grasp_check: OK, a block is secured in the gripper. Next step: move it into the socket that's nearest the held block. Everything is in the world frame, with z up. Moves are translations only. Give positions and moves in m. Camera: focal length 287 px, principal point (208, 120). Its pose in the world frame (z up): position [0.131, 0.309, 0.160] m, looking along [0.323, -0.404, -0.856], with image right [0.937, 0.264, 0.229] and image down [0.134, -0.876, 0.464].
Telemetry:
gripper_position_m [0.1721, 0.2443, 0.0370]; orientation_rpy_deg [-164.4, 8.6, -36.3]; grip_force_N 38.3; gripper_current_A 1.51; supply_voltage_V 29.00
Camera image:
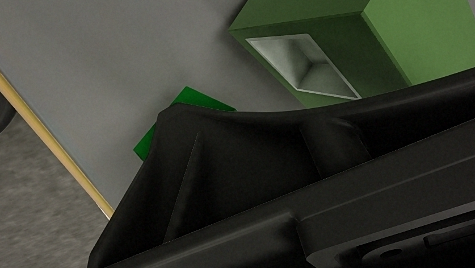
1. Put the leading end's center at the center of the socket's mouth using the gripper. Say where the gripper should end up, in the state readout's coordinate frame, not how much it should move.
[0.1973, 0.2753, 0.0369]

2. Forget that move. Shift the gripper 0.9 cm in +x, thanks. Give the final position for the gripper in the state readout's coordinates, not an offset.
[0.1811, 0.2443, 0.0370]
